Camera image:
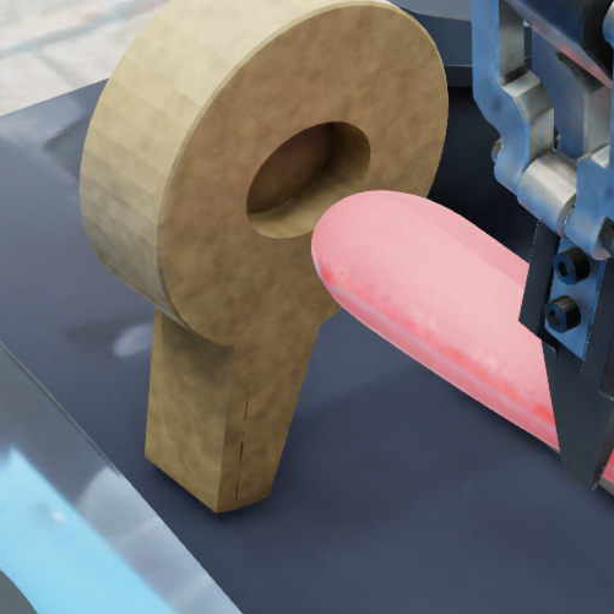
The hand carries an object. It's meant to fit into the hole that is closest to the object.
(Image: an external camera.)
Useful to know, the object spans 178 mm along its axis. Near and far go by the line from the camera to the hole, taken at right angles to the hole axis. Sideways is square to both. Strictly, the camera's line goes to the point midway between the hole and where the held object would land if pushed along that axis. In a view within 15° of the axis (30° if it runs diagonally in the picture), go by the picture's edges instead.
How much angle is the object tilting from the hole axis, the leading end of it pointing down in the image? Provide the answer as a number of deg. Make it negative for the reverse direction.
+1

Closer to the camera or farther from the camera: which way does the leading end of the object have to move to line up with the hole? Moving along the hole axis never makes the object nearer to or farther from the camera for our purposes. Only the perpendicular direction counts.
Closer

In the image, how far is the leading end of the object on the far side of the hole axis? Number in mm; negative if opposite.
+3.3

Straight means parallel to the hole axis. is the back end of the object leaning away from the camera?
no

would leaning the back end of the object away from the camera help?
yes

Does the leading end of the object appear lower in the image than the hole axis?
Yes

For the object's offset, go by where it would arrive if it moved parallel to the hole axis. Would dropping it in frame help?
No

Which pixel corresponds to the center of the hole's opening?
[309, 180]

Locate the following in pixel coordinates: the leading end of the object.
[344, 224]

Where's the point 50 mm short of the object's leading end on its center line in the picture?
[528, 339]

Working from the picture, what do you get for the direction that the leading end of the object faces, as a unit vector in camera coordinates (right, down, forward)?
[-0.63, -0.42, 0.66]

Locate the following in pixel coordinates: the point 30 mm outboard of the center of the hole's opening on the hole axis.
[415, 249]

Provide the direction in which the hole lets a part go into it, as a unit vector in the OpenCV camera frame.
[-0.64, -0.44, 0.63]

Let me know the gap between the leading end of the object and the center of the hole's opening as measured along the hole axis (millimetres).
10.5 mm

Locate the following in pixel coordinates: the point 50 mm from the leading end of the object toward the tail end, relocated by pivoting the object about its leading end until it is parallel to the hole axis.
[529, 346]
